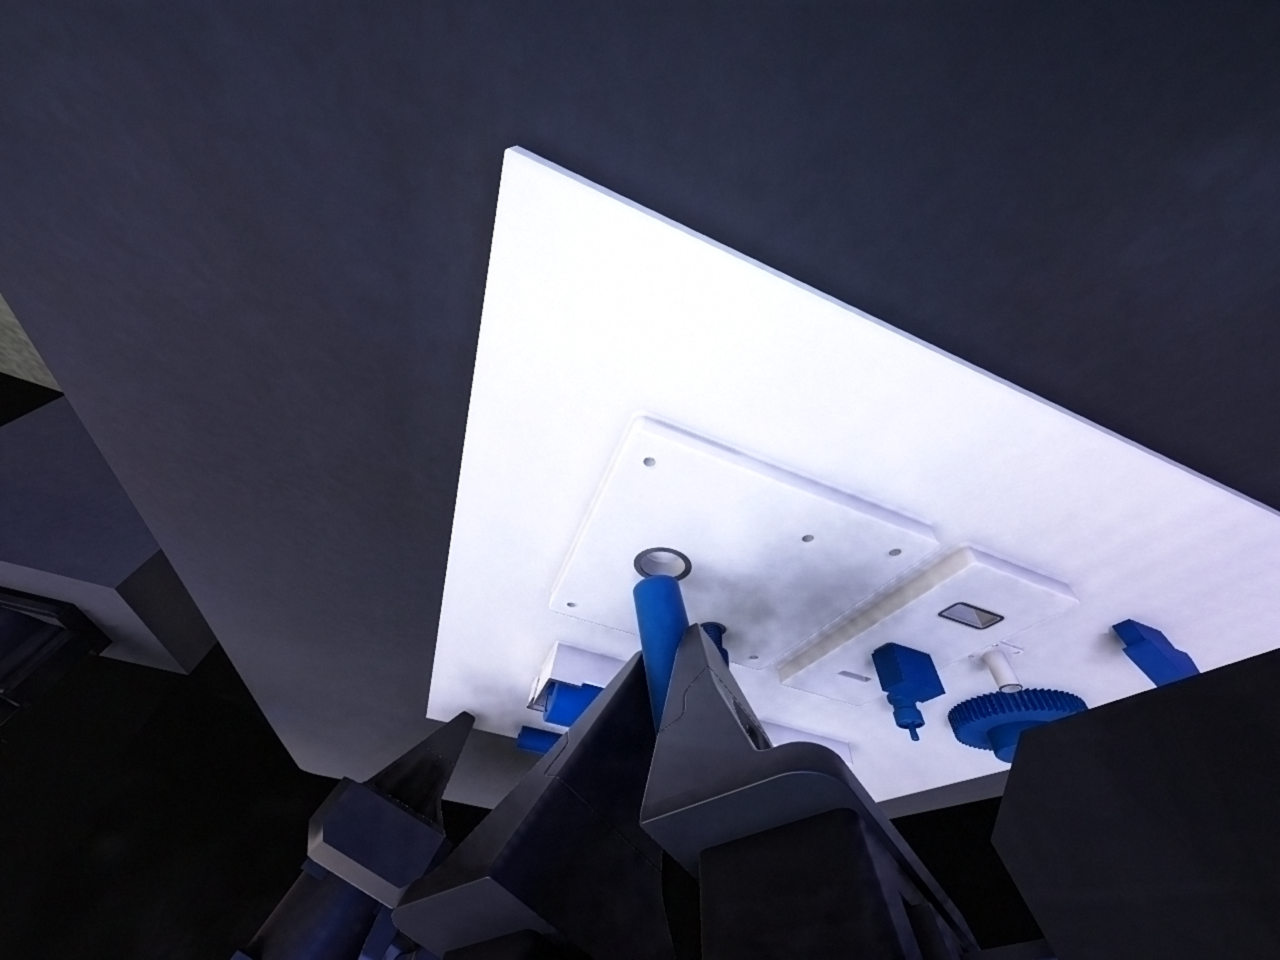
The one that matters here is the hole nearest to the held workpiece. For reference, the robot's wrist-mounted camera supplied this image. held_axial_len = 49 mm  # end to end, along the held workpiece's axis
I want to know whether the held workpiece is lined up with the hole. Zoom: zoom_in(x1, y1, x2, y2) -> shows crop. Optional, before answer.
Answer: zoom_in(570, 500, 780, 710)
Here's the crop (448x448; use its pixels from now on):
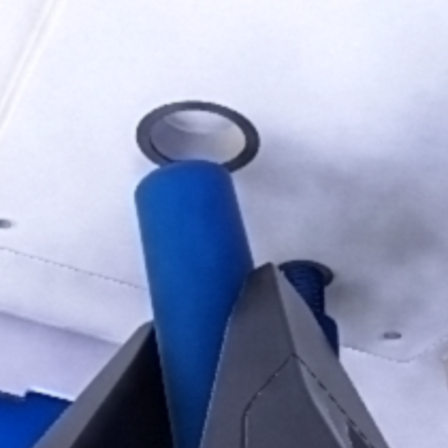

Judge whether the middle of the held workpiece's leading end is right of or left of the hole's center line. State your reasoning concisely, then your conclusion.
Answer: Leading end at [183, 187], hole at [197, 140]
Gap along the axis ≈ 14.6 mm
Pushed straight in, it lands at [188, 115]
Its miss has a component of 10.4 px left
Scale that way ≈ 5.71 px/mm
Offset = 10.4 / 5.71 = 1.8 mm
=> Left

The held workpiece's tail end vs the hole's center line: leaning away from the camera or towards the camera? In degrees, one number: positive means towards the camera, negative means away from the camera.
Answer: 1

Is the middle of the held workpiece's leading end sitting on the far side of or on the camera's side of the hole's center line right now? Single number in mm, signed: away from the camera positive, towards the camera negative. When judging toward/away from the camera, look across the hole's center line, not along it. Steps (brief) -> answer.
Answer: Leading end at [183, 187], hole at [197, 140]
Gap along the axis ≈ 14.6 mm
Pushed straight in, it lands at [188, 115]
Its miss has a component of 24.4 px towards the camera
Scale that way ≈ 3.5 px/mm
Offset = 24.4 / 3.5 = 7.0 mm
=> -7.0

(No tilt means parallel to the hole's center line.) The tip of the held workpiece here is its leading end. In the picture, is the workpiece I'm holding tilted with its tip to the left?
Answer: Yes

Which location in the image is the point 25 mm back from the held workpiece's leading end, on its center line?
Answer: [214, 336]

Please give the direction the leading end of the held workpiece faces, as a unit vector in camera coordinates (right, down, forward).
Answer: [-0.15, -0.66, 0.74]

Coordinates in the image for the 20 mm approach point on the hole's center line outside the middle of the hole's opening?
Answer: [190, 241]

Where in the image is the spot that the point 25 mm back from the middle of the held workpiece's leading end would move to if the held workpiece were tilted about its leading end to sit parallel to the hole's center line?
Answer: [170, 338]
